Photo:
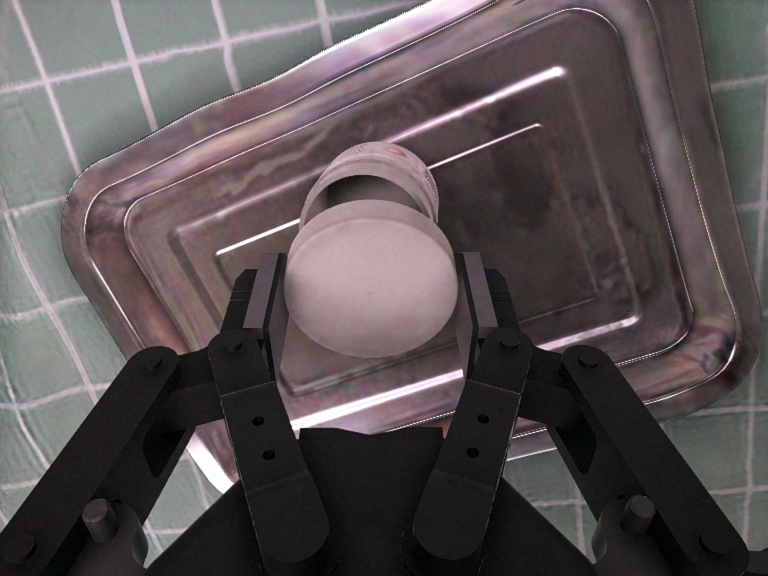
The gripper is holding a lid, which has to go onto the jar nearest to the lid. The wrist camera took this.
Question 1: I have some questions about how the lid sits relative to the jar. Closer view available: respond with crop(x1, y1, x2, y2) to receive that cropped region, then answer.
crop(210, 70, 520, 380)
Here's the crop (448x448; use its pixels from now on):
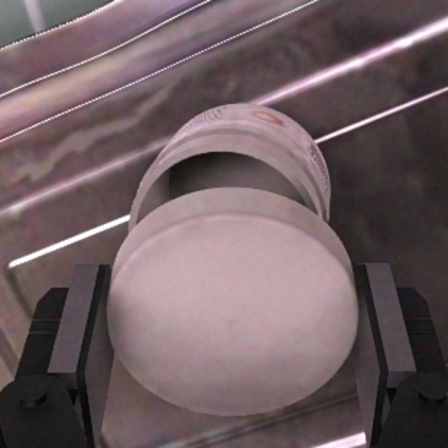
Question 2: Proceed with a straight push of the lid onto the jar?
No. Tilt the lid's tail end 10° left and 11° toward the camera, pivoting on its leading end. Move the lid 5.9 mm left and 4.7 mm toward the camera. Then guide it straight on.
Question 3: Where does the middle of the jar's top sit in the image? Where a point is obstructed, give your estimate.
(224,240)
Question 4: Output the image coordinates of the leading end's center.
(232,293)
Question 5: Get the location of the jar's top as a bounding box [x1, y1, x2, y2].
[128, 144, 321, 328]
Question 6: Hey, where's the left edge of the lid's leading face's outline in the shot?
(113,264)
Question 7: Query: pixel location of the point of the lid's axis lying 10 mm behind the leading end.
(232,321)
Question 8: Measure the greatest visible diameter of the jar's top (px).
196 px
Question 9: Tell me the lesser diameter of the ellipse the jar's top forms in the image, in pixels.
183 px
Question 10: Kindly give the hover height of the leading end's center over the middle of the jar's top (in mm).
17.0 mm
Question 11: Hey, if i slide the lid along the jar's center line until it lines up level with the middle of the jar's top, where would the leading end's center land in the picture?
(241,266)
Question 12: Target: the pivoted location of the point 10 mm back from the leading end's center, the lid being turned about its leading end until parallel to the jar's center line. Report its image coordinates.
(227,311)
